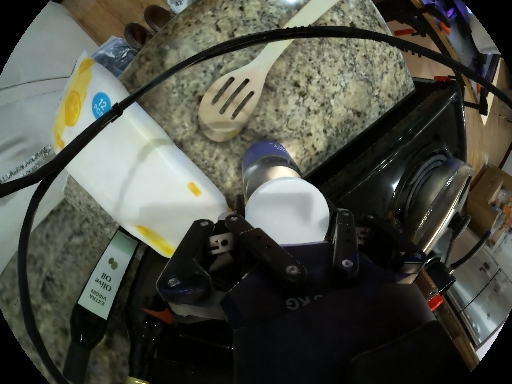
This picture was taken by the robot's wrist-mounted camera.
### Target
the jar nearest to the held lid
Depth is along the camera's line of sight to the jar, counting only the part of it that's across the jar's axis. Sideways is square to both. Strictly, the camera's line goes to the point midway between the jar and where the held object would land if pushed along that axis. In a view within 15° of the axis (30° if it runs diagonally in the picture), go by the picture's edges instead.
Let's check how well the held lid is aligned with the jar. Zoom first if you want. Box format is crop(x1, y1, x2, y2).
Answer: crop(210, 130, 390, 310)
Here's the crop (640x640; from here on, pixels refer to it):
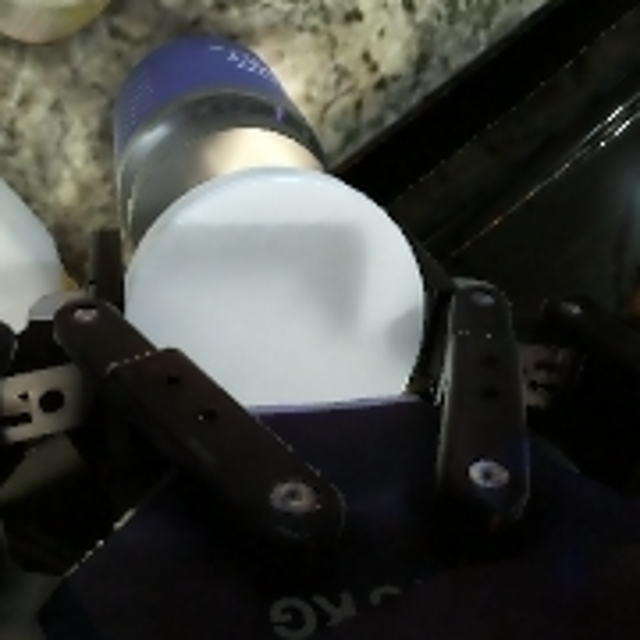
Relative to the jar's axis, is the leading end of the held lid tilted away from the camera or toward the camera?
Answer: Away
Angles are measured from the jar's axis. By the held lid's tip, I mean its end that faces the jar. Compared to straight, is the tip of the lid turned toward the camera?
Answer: No
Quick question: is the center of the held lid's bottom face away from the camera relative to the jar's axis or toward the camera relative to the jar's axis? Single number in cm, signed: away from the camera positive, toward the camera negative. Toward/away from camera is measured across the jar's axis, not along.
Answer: -0.40
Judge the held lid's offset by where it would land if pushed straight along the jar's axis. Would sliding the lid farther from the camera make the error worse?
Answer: No
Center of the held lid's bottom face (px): [270, 317]
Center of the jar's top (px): [236, 226]
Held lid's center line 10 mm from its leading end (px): [280, 333]
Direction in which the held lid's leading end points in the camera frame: [-0.07, -0.18, 0.98]
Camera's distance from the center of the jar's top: 18.9 cm
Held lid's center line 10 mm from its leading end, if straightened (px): [281, 347]
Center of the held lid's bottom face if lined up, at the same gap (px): [275, 330]
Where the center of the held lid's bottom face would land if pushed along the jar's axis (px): [231, 214]
